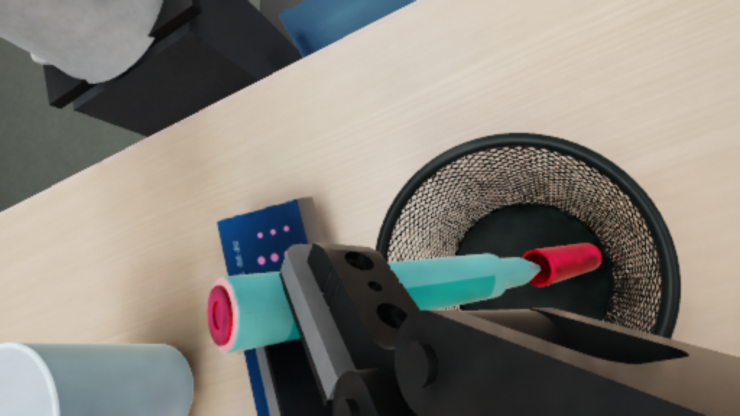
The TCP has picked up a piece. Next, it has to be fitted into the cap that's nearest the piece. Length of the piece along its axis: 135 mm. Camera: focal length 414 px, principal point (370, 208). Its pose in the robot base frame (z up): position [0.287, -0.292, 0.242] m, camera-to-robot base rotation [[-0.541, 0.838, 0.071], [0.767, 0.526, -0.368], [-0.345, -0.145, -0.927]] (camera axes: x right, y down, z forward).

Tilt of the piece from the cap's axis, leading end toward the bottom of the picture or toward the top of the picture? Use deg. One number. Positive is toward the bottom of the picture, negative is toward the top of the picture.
2.2
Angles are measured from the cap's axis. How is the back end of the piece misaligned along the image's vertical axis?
Tilted up
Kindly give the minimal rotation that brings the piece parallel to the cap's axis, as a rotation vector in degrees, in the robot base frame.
[3, 6, 1]
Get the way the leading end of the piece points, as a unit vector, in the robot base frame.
[-0.35, 0.36, -0.87]
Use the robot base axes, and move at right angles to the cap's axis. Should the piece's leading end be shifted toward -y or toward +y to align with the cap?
-y
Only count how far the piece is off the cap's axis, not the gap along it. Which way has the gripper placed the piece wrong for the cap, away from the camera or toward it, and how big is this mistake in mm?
Toward the camera, 4.9 mm.
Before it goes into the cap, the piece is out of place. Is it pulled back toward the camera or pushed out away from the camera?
Pulled back
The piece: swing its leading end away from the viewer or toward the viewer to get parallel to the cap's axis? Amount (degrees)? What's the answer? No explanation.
6.6° toward
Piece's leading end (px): (537, 268)
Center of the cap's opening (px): (536, 268)
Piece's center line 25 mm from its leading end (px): (504, 273)
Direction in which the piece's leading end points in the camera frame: [0.76, 0.02, 0.65]
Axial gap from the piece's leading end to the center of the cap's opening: 6.0 mm
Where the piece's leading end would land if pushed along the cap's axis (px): (545, 266)
